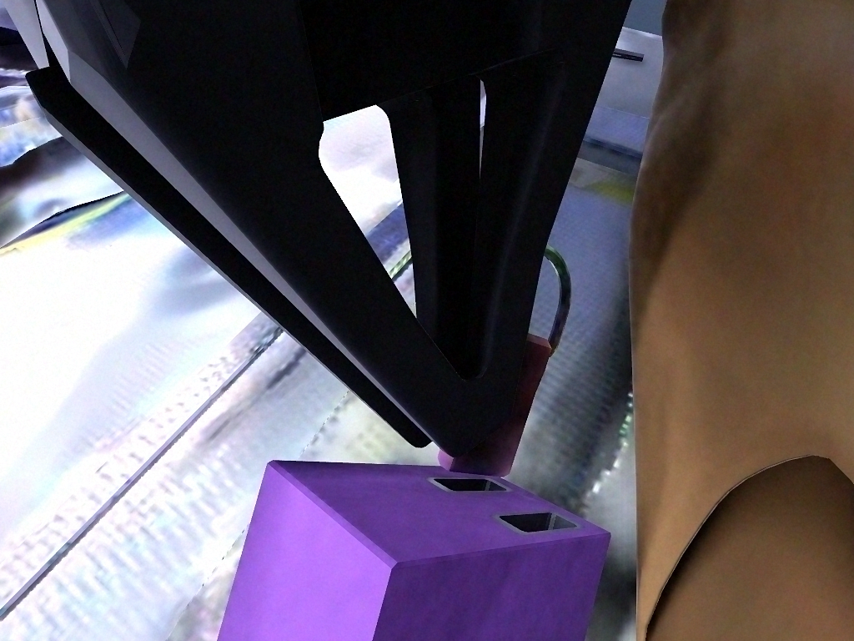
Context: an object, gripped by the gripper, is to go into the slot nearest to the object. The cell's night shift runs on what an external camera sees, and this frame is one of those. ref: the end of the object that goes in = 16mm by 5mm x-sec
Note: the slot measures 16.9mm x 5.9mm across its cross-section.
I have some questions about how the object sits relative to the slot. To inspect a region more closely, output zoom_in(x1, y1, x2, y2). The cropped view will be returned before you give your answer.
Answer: zoom_in(380, 410, 520, 550)
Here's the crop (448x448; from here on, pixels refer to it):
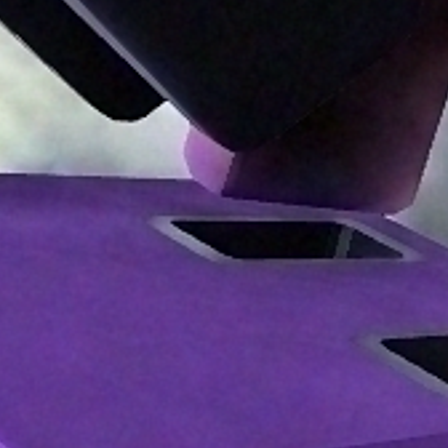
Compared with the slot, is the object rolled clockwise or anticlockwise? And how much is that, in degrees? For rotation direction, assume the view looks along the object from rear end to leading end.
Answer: 8° clockwise
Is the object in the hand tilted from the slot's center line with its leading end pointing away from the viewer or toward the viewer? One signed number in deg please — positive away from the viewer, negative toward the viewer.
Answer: 2
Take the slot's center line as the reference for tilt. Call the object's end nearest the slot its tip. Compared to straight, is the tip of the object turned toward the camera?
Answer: No
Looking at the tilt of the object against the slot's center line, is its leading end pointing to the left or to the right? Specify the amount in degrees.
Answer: 3° left
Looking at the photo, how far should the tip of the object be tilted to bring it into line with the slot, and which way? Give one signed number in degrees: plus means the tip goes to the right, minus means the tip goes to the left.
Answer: 3°
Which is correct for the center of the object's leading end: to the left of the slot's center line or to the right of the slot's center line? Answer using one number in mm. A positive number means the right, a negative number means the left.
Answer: -0.5
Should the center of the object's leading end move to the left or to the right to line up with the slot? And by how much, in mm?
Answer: 0.5 mm right
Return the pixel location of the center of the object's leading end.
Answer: (295, 194)
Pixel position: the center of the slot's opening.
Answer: (291, 239)
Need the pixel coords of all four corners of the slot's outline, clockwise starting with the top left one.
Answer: (163, 220), (342, 222), (411, 257), (233, 260)
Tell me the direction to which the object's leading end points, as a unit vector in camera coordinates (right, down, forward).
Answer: [-0.31, 0.95, 0.01]
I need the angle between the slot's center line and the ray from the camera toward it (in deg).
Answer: 76
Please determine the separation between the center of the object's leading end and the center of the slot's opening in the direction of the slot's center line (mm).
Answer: 2.7
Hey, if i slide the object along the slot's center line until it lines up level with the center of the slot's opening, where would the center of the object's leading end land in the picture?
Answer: (284, 237)
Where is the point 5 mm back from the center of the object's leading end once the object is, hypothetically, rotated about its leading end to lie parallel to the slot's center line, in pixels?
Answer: (316, 115)
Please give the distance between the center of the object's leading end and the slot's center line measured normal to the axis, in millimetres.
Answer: 0.5
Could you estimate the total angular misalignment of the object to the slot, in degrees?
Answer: 4
